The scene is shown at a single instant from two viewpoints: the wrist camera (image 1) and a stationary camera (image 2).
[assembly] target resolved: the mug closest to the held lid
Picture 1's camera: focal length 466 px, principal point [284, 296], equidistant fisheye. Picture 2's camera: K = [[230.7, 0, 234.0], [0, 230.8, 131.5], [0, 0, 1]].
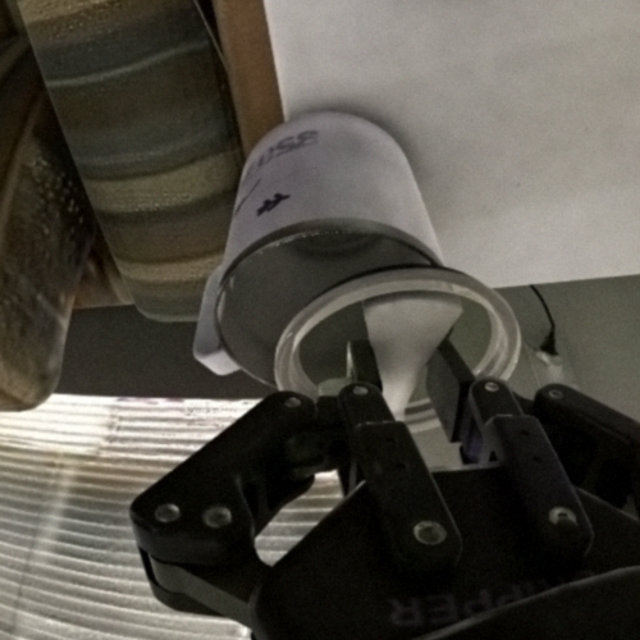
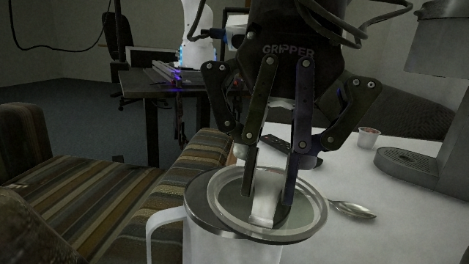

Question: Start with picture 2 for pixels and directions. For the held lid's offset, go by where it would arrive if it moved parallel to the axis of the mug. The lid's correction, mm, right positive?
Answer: -22 mm
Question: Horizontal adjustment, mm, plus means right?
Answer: -22 mm
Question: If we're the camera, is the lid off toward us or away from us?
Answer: toward us
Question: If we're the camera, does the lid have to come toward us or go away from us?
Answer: away from us
